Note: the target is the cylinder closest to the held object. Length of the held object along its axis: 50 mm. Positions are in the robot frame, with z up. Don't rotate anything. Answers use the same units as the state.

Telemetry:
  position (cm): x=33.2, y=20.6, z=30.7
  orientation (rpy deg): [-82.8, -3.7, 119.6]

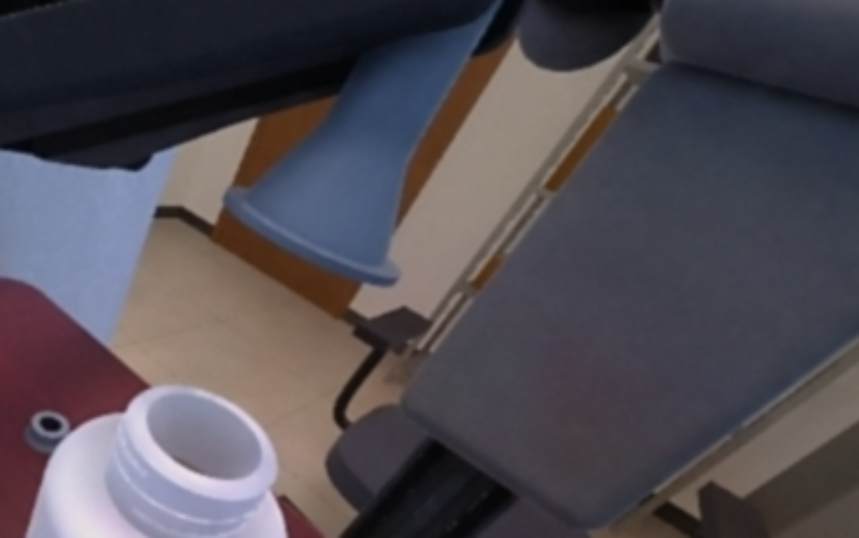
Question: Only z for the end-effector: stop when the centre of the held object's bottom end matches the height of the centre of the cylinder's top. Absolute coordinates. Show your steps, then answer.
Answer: Now at x=33.2, y=20.6, z=30.7
Move by x=0.0, y=0.0, z=-3.2
x: 33.2 + 0.0 = 33.2
y: 20.6 + 0.0 = 20.6
z: 30.7 - 3.2 = 27.5
Final answer: x=33.2, y=20.6, z=27.5
